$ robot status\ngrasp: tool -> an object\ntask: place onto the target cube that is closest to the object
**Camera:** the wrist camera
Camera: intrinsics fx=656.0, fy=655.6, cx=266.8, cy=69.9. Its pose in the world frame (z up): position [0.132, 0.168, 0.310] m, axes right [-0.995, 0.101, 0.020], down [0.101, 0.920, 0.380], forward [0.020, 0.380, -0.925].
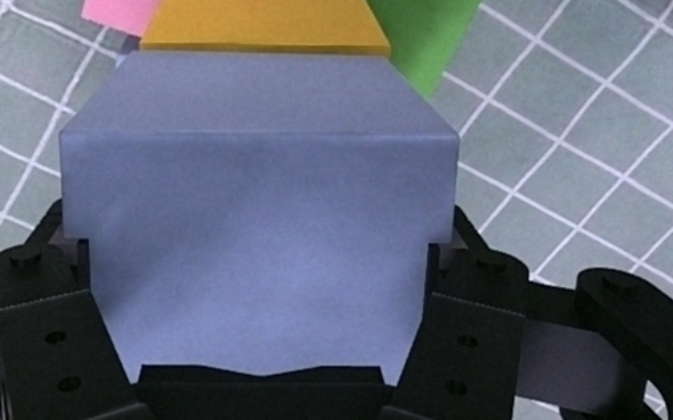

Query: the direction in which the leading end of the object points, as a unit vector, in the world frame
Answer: [0.01, 0.16, -0.99]
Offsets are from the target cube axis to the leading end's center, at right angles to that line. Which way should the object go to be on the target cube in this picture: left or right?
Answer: right
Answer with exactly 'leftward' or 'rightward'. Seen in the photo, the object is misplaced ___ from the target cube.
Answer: leftward
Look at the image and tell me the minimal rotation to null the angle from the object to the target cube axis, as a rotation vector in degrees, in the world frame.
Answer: [-9, 1, 0]
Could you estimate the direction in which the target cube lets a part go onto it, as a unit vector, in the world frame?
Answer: [0.00, 0.00, -1.00]
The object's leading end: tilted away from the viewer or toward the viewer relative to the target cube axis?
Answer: Away
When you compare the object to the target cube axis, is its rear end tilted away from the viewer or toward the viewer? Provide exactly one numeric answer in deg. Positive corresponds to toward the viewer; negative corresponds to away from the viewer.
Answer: 9
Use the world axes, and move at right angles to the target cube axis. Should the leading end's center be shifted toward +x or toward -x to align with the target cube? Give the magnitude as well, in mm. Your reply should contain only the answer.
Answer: 1.7 mm -x
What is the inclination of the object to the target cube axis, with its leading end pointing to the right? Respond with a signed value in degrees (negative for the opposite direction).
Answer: 0
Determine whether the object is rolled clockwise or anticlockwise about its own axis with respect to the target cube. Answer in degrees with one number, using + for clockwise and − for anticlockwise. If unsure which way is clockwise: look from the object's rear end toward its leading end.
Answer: 0
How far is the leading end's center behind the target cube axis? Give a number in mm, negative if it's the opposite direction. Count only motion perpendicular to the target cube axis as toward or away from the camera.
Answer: 0.1
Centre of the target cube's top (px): x=262, y=155
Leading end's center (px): x=257, y=171
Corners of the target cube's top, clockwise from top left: x=136, y=41, x=391, y=45, x=371, y=254, x=149, y=252
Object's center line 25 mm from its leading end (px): x=257, y=208
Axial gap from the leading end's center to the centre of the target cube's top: 8.4 mm
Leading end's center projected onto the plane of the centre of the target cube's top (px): x=257, y=156
